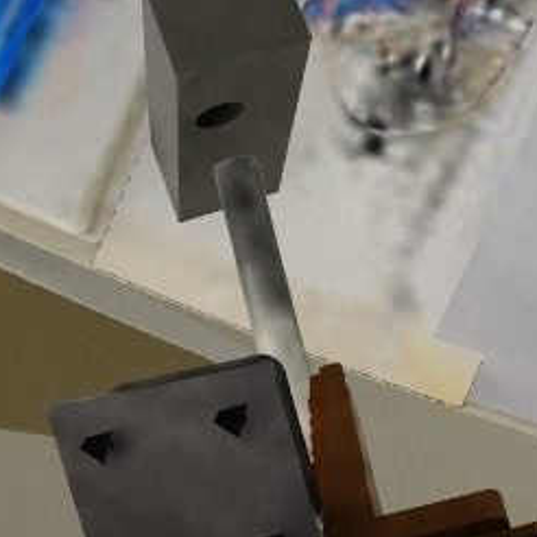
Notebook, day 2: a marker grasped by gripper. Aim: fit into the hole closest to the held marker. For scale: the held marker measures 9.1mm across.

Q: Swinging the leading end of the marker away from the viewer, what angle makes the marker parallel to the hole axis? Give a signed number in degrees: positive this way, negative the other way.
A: 7

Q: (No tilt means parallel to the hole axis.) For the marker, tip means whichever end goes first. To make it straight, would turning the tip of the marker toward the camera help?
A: No

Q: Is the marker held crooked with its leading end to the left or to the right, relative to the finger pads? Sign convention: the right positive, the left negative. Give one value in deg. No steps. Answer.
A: -1
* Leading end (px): (234, 161)
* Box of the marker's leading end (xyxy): [212, 154, 256, 167]
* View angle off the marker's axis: 77°
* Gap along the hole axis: 10 mm
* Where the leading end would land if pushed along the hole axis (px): (219, 120)
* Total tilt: 10°
